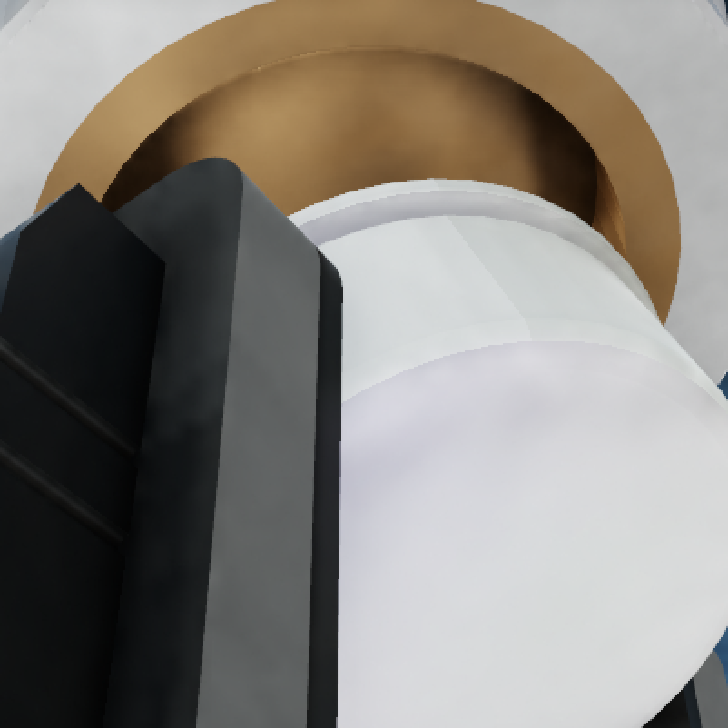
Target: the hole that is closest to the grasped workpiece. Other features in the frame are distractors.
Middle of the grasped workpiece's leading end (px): (391,450)
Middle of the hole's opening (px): (355,302)
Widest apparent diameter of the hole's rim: 549 px
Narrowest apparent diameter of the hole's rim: 446 px
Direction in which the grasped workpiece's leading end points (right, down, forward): [-0.26, -0.59, 0.77]
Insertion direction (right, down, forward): [-0.07, -0.71, 0.70]
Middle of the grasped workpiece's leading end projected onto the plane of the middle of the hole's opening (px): (366,299)
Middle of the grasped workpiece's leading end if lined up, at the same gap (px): (378,452)
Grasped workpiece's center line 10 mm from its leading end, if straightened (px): (414,586)
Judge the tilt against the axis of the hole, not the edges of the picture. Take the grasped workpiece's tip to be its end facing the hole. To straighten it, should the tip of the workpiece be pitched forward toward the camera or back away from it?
The tip should be pitched forward toward the camera.
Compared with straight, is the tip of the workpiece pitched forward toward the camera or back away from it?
The tip is pitched back away from the camera.
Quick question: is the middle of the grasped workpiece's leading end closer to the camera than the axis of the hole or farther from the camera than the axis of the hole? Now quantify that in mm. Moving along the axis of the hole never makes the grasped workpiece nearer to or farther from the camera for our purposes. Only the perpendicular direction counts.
0.0 mm
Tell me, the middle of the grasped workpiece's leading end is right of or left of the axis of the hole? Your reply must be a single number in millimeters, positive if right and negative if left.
+0.7
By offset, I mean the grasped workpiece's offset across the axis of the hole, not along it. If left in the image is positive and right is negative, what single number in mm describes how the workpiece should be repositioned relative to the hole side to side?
+0.7 mm
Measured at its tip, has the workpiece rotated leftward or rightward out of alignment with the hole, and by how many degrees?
Leftward, 12°
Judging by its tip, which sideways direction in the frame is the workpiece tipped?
Left
